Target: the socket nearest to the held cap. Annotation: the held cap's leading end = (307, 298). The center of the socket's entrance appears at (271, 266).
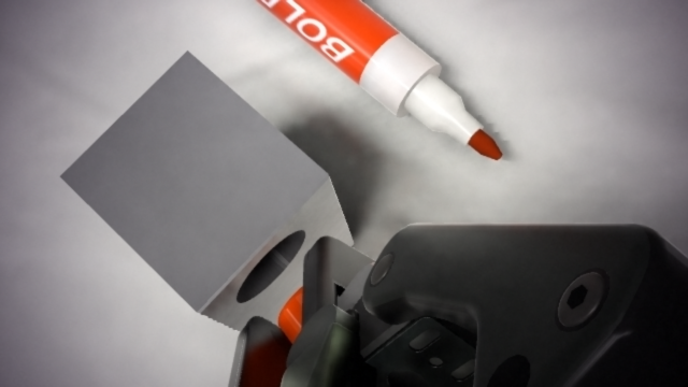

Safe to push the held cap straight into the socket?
Not yet. Tilt the held cap's back end 5° toward the top of the picture and 8° to the far side, pivoting on its leading end. Move the held cap 3.0 mm to the near side. Then guide it straight in.
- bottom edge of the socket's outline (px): (238, 302)
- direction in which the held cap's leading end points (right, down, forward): [-0.65, -0.65, 0.39]
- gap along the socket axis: 9.8 mm
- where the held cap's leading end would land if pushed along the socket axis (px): (275, 268)
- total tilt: 10°
